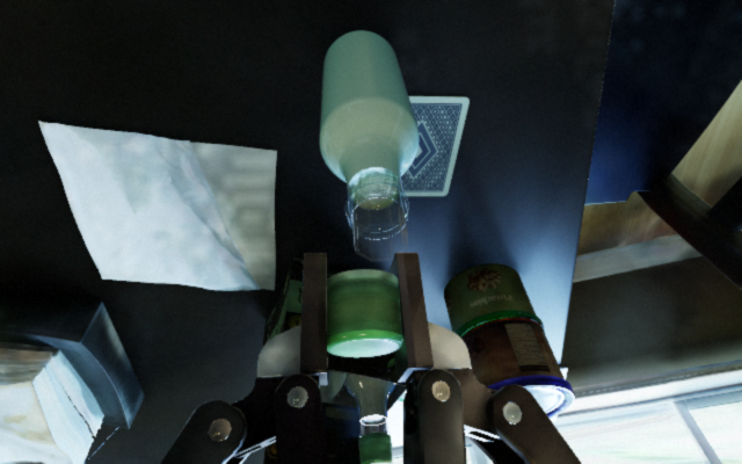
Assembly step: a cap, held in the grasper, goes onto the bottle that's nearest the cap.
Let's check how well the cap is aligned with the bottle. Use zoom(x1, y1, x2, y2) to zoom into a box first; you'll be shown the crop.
zoom(250, 160, 480, 390)
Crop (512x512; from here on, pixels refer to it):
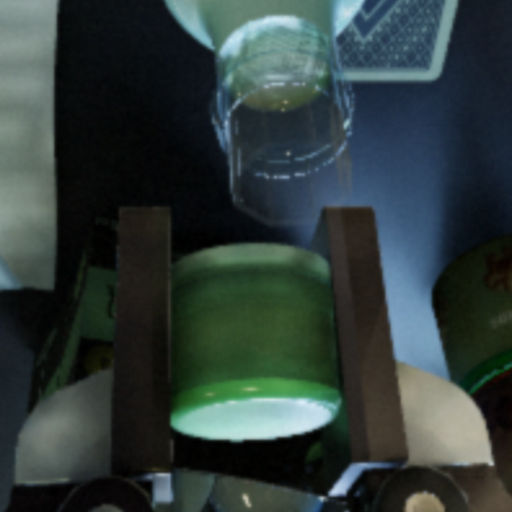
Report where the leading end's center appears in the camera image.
[247, 279]
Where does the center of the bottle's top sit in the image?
[291, 184]
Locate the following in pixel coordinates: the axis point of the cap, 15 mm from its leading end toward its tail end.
[252, 379]
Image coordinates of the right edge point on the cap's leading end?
[334, 273]
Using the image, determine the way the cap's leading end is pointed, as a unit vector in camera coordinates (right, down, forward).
[-0.06, -0.86, 0.50]
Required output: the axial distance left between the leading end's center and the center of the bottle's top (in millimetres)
18.6
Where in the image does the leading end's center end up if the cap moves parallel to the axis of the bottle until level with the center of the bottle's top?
[241, 188]
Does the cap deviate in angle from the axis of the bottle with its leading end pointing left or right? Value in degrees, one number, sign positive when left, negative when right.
-1
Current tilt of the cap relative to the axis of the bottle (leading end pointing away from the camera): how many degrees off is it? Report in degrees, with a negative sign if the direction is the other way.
-16
